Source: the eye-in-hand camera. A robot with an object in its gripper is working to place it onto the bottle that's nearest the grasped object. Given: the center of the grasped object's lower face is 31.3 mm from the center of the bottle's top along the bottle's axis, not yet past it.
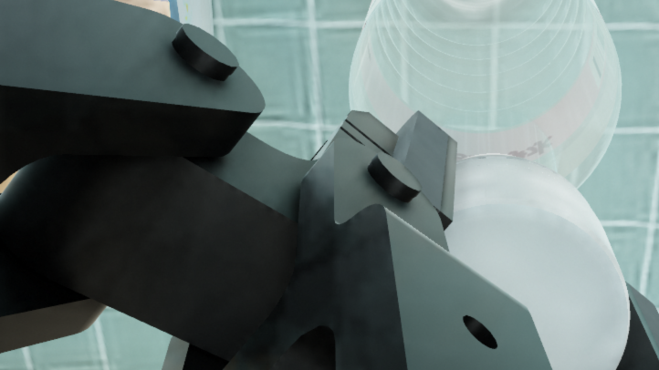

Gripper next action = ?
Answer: Tilt the object's tail end 11° to the far side, pivoting on its leading end. Move the object 1.1 cm to the far side. Then guide it straight on.
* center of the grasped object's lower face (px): (493, 260)
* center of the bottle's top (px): (492, 219)
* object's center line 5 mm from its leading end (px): (495, 274)
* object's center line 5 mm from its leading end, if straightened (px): (494, 280)
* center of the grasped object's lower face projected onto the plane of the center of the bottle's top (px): (488, 163)
